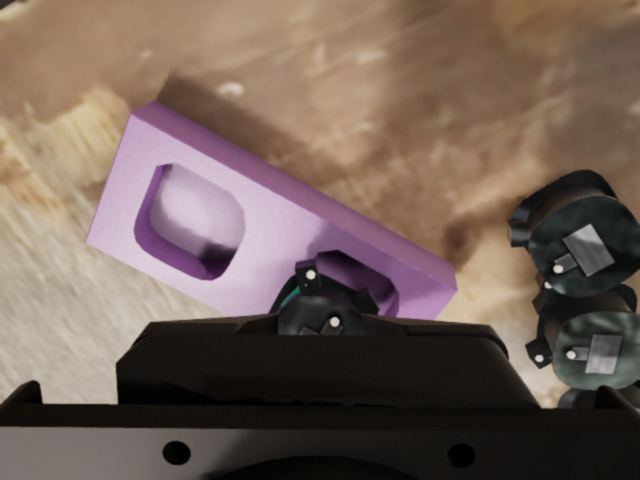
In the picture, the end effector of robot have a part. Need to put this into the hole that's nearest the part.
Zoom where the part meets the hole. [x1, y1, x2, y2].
[200, 150, 500, 450]
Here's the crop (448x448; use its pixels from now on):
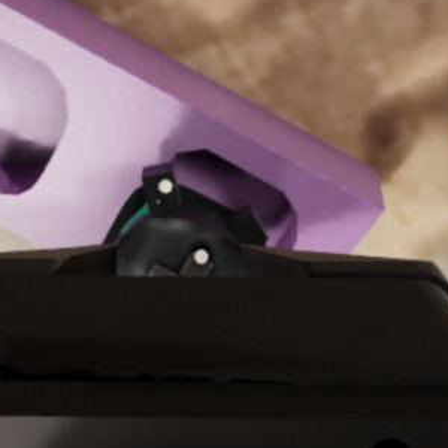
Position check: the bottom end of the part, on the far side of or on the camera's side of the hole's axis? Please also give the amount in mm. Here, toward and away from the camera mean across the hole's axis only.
Far side, 1.4 mm
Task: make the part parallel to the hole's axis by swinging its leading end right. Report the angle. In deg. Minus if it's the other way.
5
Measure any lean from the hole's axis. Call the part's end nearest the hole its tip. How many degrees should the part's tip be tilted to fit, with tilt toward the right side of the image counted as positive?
5°
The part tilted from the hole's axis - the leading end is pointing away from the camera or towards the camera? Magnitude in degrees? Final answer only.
Away, 13 degrees
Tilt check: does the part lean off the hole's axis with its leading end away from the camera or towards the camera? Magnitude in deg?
Away, 13 degrees
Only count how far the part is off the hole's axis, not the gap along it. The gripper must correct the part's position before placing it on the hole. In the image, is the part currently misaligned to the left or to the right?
To the left
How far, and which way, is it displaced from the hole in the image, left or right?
6.7 mm left
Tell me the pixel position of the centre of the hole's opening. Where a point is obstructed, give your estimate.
(214, 234)
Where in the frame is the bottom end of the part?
(182, 253)
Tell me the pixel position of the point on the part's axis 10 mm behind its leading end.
(182, 270)
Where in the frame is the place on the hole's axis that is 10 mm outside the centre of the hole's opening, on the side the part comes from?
(210, 257)
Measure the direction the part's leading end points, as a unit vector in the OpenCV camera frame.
[0.00, -0.24, 0.97]
